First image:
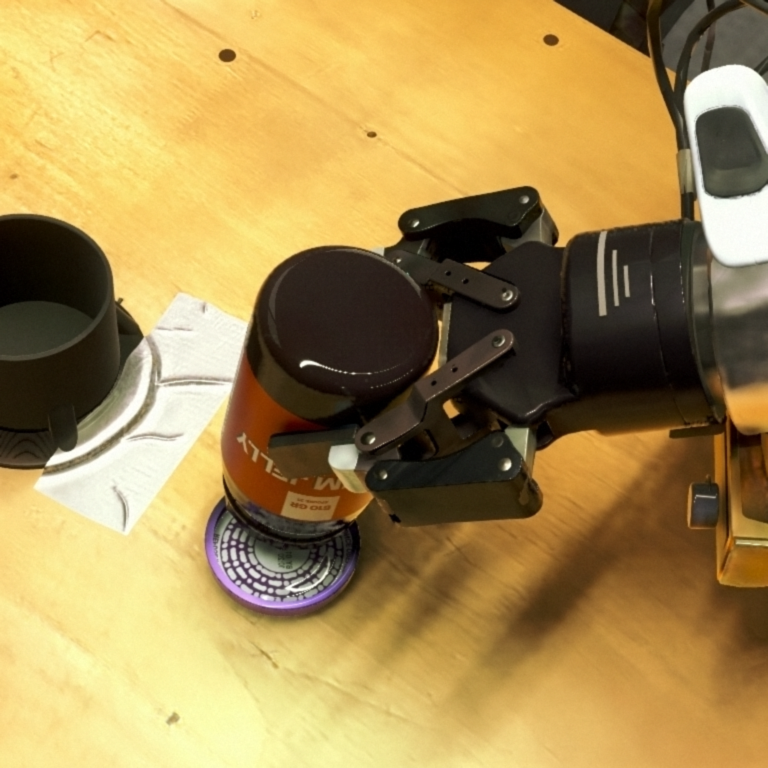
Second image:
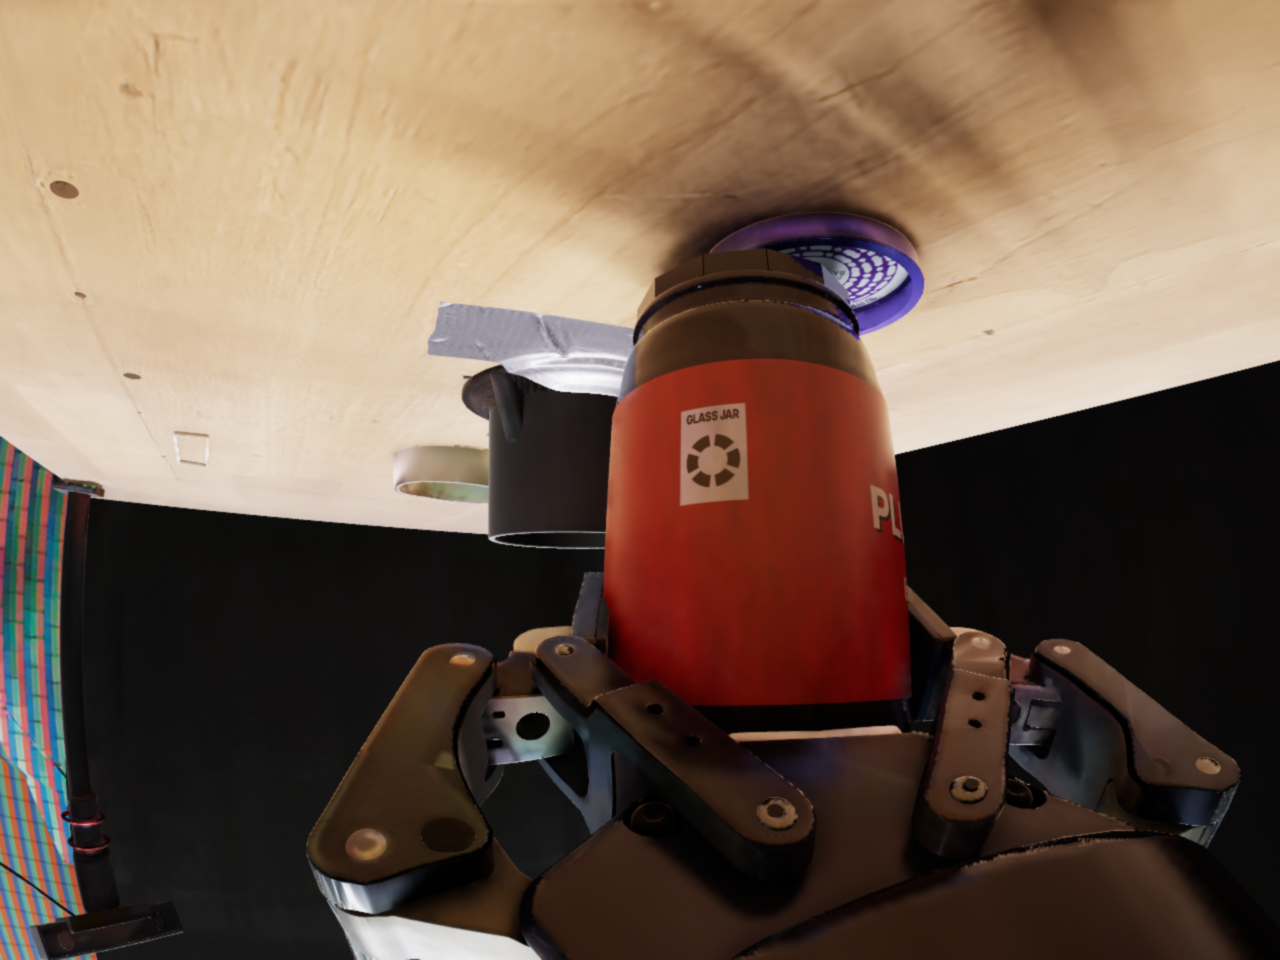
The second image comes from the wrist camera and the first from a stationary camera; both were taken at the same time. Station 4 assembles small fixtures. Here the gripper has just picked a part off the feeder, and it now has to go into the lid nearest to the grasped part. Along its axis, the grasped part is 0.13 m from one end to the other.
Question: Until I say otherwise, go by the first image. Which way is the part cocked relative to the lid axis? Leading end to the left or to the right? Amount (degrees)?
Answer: 8° left
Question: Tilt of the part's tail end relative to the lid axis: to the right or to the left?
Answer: right
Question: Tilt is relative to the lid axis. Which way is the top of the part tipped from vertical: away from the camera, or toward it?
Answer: away
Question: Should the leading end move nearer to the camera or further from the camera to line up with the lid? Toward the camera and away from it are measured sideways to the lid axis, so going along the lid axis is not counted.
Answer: nearer
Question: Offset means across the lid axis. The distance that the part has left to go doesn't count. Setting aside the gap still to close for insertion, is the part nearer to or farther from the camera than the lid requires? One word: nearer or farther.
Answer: farther
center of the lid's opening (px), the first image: [282, 539]
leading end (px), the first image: [290, 491]
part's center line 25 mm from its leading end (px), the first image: [301, 460]
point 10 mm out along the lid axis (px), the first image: [283, 528]
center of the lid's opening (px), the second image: [811, 298]
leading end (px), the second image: [744, 312]
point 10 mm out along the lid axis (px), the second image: [815, 329]
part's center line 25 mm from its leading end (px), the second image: [748, 391]
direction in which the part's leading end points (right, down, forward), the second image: [0.03, -0.95, 0.33]
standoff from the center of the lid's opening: 6 mm
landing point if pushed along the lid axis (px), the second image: [742, 293]
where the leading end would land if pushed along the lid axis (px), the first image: [290, 498]
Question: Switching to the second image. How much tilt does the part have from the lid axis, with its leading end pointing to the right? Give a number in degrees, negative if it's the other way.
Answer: 0
